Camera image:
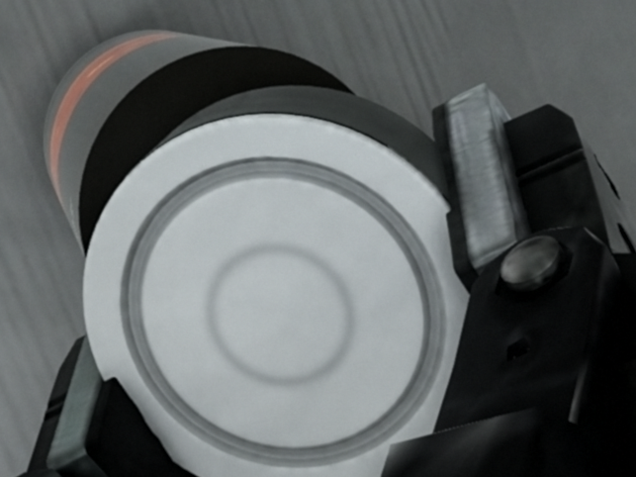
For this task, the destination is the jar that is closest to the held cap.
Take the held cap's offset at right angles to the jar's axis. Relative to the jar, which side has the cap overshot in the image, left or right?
Right
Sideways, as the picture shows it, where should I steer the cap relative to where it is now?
Further left
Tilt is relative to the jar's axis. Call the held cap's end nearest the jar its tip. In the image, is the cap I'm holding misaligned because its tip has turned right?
Yes
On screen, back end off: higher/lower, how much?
Lower, 9°
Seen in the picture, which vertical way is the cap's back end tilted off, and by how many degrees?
Down, 9°
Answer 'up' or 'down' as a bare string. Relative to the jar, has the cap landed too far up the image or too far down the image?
down
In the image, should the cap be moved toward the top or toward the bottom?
Top
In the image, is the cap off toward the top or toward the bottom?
Bottom
